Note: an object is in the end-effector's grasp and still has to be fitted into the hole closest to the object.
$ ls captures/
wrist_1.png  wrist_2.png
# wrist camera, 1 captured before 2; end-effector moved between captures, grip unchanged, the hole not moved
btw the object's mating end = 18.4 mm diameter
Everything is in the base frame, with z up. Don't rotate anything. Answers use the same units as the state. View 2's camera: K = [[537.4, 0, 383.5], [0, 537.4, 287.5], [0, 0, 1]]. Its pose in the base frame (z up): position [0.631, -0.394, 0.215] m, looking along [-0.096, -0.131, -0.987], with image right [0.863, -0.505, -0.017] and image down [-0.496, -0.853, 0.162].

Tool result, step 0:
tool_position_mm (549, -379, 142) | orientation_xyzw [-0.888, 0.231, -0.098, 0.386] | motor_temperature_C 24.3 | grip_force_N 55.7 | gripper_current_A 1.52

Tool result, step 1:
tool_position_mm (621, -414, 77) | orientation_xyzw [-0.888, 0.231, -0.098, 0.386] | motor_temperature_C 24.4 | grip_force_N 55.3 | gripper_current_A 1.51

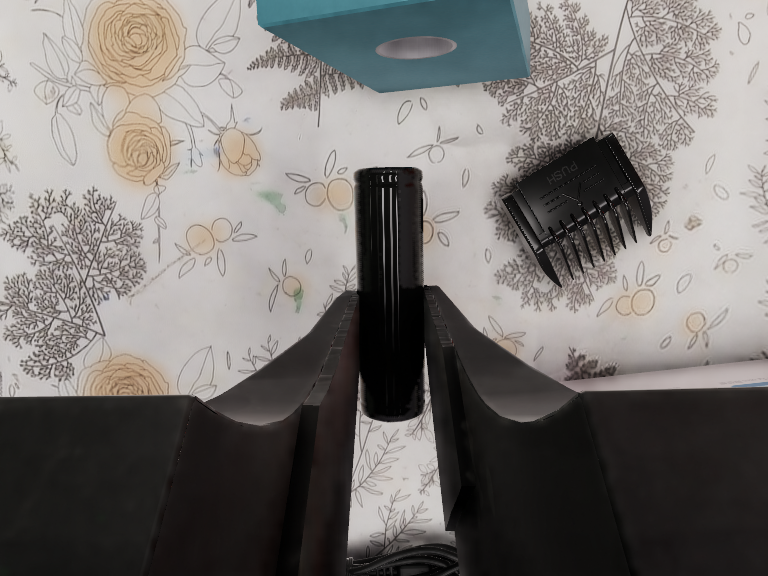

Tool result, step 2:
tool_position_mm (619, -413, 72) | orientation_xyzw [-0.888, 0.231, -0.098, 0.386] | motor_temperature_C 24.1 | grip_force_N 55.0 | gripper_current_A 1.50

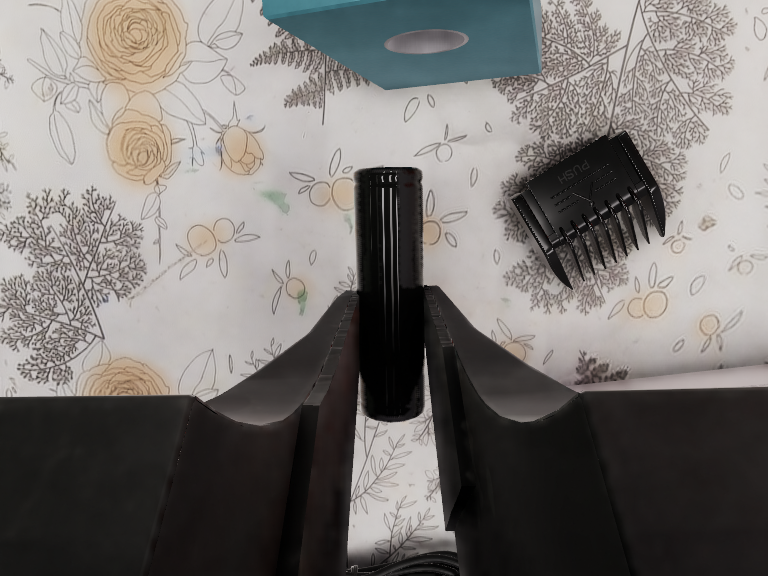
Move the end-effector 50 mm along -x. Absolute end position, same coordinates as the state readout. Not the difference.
(569, -413, 72)

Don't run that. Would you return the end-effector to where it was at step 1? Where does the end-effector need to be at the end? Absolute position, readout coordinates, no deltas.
(621, -414, 77)

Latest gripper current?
1.50 A
